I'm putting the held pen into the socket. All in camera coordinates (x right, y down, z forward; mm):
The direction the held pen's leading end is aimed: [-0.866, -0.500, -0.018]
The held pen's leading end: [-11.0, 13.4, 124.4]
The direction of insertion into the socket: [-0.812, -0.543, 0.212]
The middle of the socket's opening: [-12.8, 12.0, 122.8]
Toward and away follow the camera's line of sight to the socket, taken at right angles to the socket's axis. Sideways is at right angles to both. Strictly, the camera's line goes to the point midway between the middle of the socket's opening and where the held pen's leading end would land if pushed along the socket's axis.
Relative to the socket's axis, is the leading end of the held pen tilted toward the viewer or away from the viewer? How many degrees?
13 degrees toward
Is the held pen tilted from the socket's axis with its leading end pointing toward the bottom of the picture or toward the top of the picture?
down
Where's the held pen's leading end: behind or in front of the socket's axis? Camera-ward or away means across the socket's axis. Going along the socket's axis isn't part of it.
behind
